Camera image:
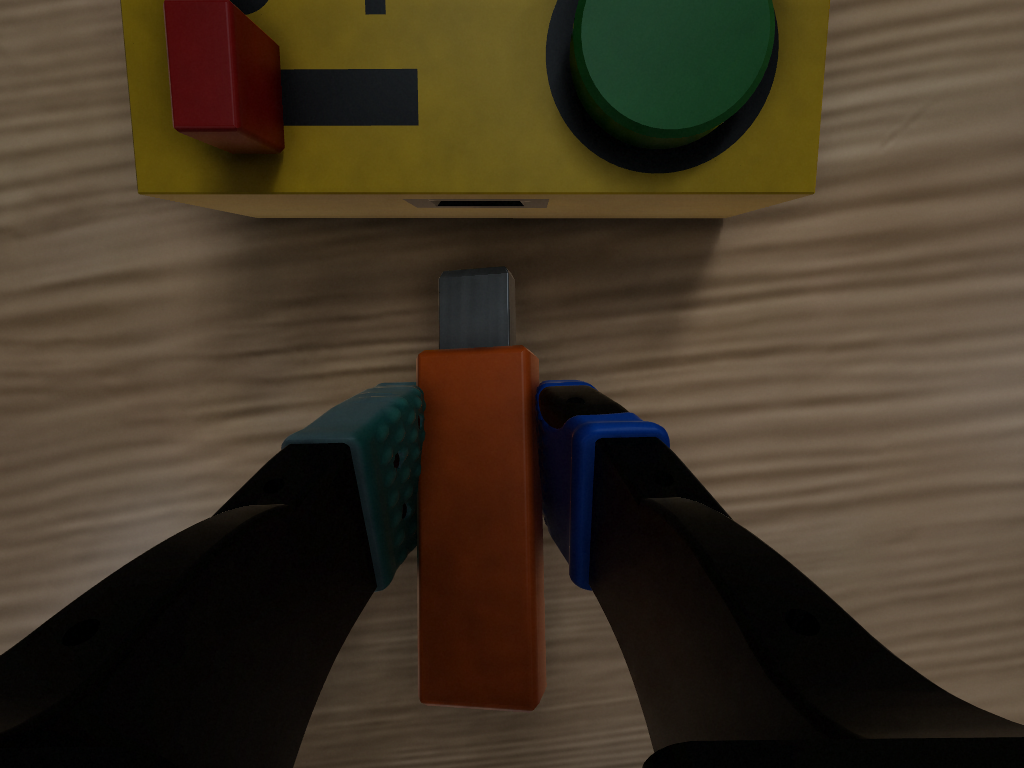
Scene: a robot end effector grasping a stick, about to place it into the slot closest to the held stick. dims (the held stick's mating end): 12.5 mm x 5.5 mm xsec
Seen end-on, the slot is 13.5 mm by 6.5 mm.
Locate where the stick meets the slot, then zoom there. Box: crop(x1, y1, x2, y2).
crop(280, 160, 670, 550)
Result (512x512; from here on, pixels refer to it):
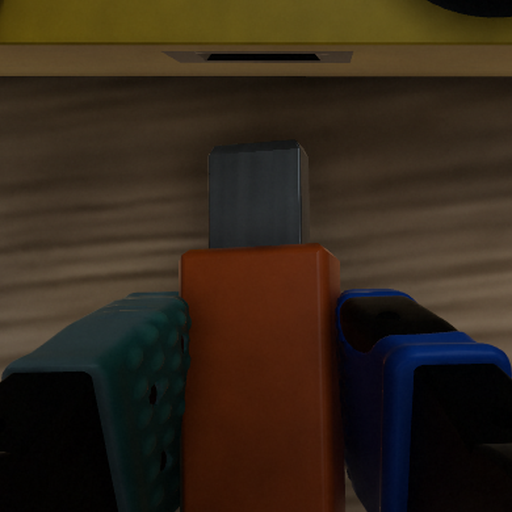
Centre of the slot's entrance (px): (261, 57)
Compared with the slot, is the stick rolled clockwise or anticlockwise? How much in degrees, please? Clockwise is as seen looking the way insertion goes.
11° anticlockwise
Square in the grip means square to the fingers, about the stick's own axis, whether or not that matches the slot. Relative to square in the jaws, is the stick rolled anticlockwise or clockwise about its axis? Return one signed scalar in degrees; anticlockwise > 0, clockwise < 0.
11
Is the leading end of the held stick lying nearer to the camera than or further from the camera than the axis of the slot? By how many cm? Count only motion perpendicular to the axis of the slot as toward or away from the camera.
0.2 cm nearer
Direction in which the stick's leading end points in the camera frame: [-0.02, -1.00, 0.10]
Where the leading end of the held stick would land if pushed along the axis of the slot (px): (257, 55)
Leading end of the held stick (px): (258, 145)
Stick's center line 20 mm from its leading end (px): (260, 295)
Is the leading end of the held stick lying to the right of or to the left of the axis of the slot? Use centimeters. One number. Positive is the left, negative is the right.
0.0
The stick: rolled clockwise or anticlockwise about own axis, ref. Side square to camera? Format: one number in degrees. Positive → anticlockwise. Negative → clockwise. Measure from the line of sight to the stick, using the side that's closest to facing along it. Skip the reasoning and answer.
15
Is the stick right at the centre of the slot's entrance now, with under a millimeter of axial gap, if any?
No
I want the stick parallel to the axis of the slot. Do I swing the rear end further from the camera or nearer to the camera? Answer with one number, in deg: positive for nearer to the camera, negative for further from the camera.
-15
